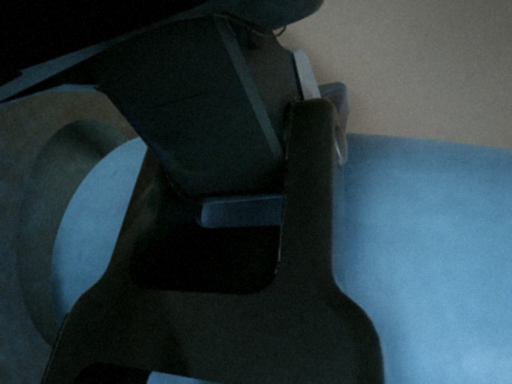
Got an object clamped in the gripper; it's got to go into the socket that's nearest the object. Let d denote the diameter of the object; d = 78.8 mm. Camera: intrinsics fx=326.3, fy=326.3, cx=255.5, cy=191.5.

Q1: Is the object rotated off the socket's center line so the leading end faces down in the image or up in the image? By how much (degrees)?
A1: Up, 8°

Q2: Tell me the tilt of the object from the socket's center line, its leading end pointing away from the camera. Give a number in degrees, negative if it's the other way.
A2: 24

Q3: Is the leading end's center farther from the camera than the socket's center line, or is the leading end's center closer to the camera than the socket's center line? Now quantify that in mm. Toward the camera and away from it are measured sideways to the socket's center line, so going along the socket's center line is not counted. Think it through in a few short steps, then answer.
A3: Leading end at (172, 251), socket at (110, 233)
Gap along the axis ≈ 23.5 mm
Pushed straight in, it lands at (107, 254)
Its miss has a component of 2.7 px closer to the camera
Scale that way ≈ 1.6 px/mm
Offset = 2.7 / 1.6 = 1.7 mm
So: Closer, 1.7 mm

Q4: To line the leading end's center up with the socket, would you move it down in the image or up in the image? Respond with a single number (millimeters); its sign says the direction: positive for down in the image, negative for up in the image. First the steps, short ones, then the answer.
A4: Leading end at (172, 251), socket at (110, 233)
Gap along the axis ≈ 23.5 mm
Pushed straight in, it lands at (107, 254)
Its miss has a component of 20.1 px down in the image
Scale that way ≈ 2.9 px/mm
Offset = 20.1 / 2.9 = 6.9 mm
So: -6.9
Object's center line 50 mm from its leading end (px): (312, 275)
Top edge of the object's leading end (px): (183, 136)
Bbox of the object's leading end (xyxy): [48, 133, 238, 380]
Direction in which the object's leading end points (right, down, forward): [-0.85, -0.03, 0.52]
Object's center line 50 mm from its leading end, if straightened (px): (323, 245)
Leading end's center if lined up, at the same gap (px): (174, 230)
